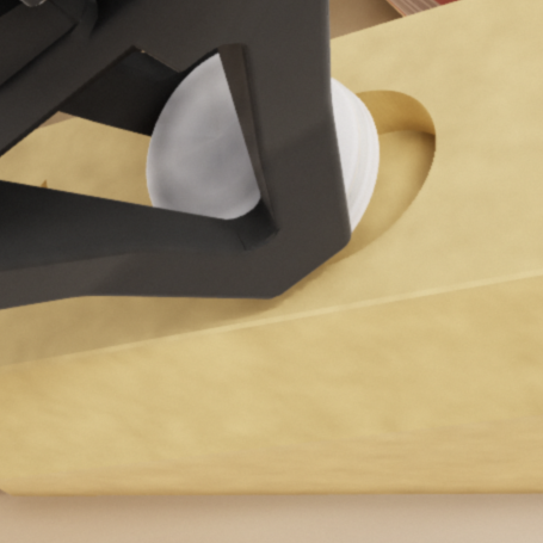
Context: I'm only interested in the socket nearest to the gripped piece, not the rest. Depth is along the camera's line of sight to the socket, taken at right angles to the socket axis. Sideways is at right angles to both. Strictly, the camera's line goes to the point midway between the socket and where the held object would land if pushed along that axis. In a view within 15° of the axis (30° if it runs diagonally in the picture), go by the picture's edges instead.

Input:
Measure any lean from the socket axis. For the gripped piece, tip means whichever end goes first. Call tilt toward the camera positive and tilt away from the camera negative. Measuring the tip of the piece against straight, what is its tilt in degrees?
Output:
-12°
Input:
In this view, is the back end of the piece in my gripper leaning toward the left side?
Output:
Yes
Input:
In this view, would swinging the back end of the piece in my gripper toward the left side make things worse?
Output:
Yes
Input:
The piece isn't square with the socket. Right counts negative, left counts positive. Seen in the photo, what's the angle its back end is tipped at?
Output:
14°
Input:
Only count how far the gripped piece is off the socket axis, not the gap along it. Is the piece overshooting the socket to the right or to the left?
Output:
left
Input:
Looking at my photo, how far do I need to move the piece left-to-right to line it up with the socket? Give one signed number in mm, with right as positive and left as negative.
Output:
+4.6 mm
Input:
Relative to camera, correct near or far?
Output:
Far
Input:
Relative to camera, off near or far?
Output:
Near
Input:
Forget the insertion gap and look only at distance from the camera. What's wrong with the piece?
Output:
Too close to the camera.
